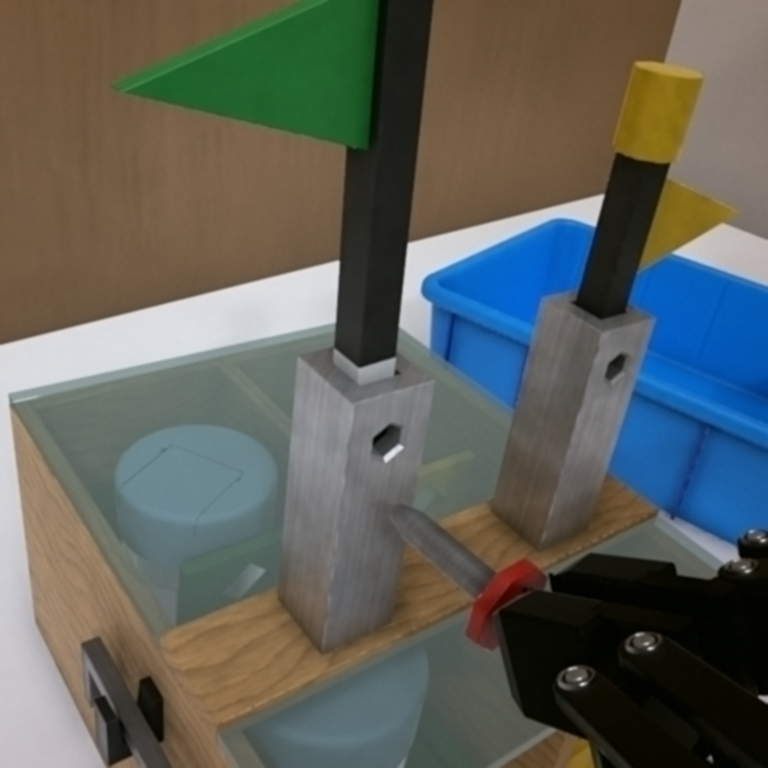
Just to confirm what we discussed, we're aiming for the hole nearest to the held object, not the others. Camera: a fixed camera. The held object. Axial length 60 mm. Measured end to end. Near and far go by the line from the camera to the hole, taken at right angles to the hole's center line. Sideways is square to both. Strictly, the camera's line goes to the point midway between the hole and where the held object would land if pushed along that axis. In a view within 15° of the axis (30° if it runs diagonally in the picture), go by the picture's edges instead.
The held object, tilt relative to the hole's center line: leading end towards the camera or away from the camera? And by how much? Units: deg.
towards, 3.5°
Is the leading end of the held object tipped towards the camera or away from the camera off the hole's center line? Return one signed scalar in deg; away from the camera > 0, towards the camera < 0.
-3.5
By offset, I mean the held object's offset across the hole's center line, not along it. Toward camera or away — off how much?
1.1 mm toward the camera.
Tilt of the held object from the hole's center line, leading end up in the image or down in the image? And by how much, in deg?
down, 3.0°
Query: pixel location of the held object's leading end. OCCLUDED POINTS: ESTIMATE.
(395,509)
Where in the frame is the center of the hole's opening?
(388,442)
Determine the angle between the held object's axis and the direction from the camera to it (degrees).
58.8°
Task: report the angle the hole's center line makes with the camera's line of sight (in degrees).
52.0°
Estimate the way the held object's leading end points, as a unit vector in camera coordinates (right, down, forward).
[-0.65, -0.47, 0.60]
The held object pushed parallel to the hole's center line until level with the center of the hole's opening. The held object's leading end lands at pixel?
(356,472)
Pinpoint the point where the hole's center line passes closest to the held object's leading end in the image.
(428,478)
